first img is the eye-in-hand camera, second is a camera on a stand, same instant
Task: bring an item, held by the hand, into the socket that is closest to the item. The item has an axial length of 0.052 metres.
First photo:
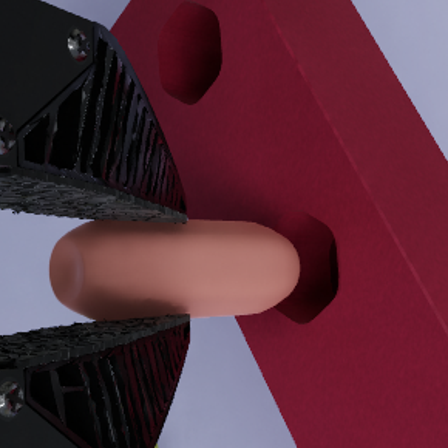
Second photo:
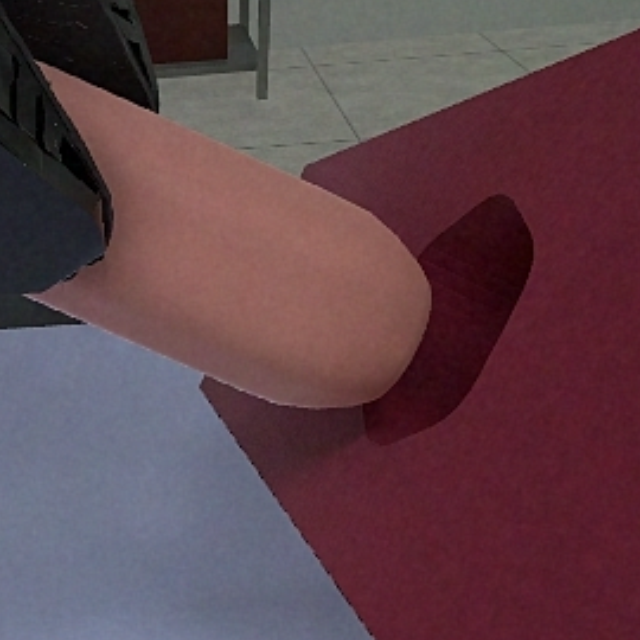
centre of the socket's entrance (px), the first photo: [298, 266]
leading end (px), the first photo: [281, 267]
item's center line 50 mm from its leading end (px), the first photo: [77, 270]
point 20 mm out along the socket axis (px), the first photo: [229, 266]
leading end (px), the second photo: [393, 340]
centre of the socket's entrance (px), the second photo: [434, 321]
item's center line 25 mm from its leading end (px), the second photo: [161, 237]
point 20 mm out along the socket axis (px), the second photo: [245, 231]
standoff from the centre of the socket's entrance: 1.8 mm
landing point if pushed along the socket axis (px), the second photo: [410, 348]
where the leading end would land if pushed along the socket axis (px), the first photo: [287, 267]
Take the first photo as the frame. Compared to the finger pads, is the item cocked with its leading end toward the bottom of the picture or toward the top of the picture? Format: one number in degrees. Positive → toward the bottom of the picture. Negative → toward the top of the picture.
0
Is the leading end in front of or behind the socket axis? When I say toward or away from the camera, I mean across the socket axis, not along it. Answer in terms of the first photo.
behind
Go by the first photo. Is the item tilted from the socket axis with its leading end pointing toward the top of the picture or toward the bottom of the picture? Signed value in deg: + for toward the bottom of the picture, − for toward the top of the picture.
-1
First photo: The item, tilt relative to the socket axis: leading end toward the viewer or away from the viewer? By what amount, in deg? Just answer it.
toward, 1°
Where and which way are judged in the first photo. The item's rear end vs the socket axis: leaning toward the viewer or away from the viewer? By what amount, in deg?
away, 1°
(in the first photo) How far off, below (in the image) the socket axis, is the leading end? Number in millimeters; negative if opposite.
0.1
